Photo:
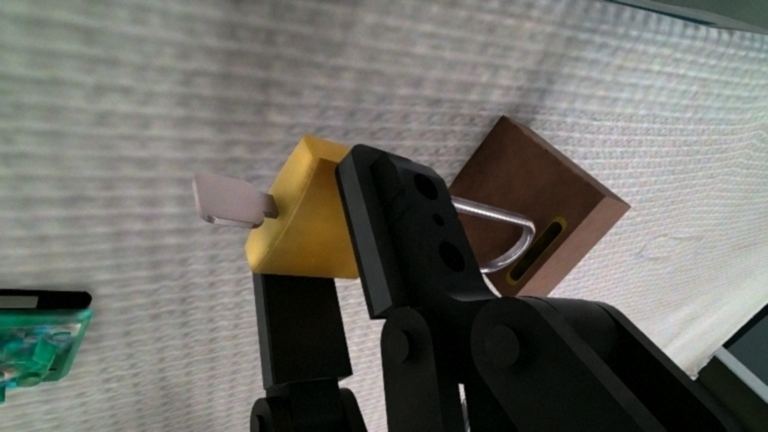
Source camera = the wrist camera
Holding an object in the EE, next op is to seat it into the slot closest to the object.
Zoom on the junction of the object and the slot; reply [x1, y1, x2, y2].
[230, 22, 640, 432]
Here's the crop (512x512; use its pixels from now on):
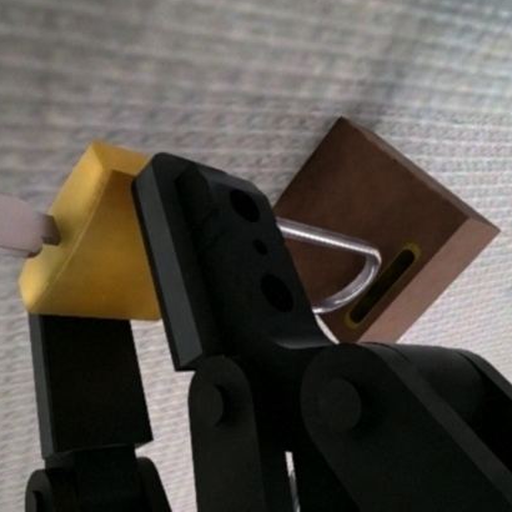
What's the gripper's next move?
Twist the object 3° counterclockwise, as seen from its back end. Then slide it straight in.
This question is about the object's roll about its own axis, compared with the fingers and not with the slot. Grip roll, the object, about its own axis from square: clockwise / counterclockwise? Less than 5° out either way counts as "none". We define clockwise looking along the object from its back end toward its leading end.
counterclockwise
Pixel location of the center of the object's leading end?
(364, 284)
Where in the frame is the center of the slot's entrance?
(380, 287)
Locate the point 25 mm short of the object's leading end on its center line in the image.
(315, 275)
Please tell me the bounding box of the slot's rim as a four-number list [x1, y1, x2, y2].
[349, 250, 414, 322]
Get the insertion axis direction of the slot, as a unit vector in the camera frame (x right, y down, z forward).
[0.77, 0.16, 0.62]
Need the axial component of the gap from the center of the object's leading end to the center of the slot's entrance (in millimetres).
9.1
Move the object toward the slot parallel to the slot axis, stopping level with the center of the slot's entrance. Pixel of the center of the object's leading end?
(381, 287)
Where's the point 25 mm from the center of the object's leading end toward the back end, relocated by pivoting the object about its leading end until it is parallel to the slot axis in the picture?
(314, 274)
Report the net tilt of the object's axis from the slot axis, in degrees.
1
